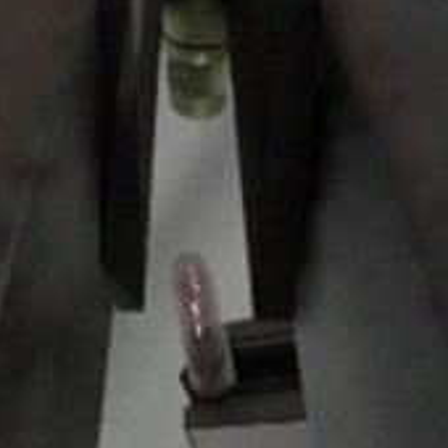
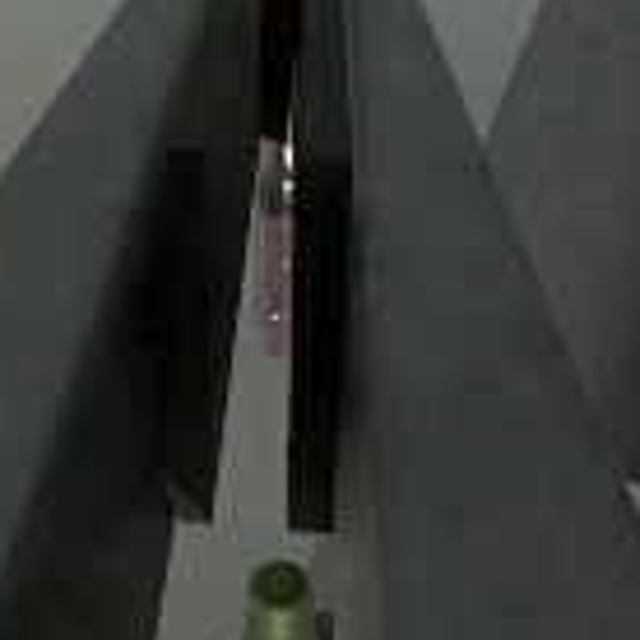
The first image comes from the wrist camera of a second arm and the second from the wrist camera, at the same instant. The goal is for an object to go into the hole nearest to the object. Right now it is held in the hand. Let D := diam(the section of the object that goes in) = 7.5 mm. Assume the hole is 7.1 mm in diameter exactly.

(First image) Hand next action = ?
Tilt the object's rear end 8.7° left, pivoting on its leading end. Move the object 1.6 mm right. Then guide it straight in.
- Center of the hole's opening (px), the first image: [198, 103]
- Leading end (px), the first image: [188, 264]
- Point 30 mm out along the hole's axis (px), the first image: [197, 254]
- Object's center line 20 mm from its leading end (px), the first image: [205, 348]
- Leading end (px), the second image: [282, 344]
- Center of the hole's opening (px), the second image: [279, 584]
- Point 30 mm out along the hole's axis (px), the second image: [281, 369]
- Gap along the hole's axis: 32.4 mm
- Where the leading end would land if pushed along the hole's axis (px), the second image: [280, 574]
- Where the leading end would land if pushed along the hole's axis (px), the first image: [187, 103]
